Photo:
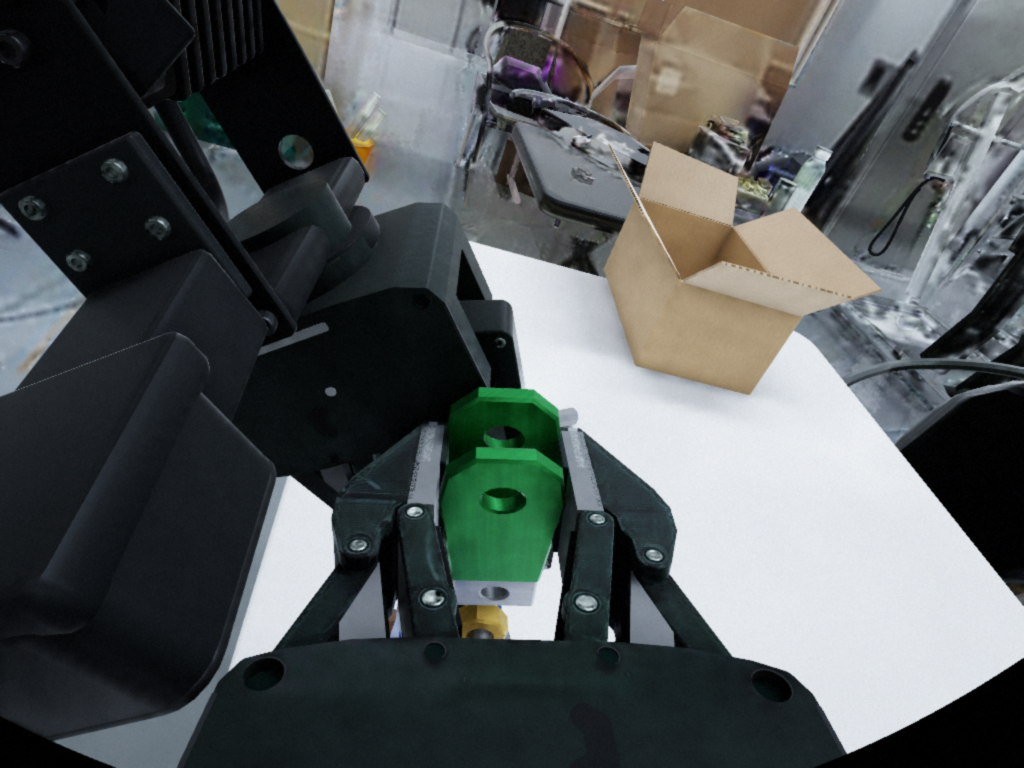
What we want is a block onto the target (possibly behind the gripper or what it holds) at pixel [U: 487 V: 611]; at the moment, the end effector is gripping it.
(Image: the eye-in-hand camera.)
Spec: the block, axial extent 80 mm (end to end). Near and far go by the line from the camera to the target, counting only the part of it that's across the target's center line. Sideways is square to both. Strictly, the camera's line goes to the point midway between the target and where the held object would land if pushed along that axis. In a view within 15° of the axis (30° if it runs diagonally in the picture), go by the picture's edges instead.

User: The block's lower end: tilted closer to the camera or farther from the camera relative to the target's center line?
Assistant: farther
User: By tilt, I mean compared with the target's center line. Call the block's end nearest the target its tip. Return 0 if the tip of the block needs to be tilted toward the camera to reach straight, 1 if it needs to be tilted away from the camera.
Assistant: 0
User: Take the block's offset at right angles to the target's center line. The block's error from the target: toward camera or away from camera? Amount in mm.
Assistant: Away from camera, 0.9 mm.
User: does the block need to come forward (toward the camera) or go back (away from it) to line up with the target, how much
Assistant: forward, 0.9 mm
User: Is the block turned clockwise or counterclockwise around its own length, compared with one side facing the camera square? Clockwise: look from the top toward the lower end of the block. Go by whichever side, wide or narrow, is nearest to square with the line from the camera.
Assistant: counterclockwise
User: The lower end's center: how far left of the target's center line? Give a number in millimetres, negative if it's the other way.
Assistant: +3.1
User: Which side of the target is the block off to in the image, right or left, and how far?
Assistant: Left, 3.1 mm
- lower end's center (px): (493, 578)
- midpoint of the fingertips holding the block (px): (500, 470)
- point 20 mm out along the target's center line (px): (504, 576)
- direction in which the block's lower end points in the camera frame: [-0.06, 0.69, 0.72]
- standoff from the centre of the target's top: 15.7 mm
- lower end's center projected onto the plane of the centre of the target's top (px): (480, 605)
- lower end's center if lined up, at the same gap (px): (500, 584)
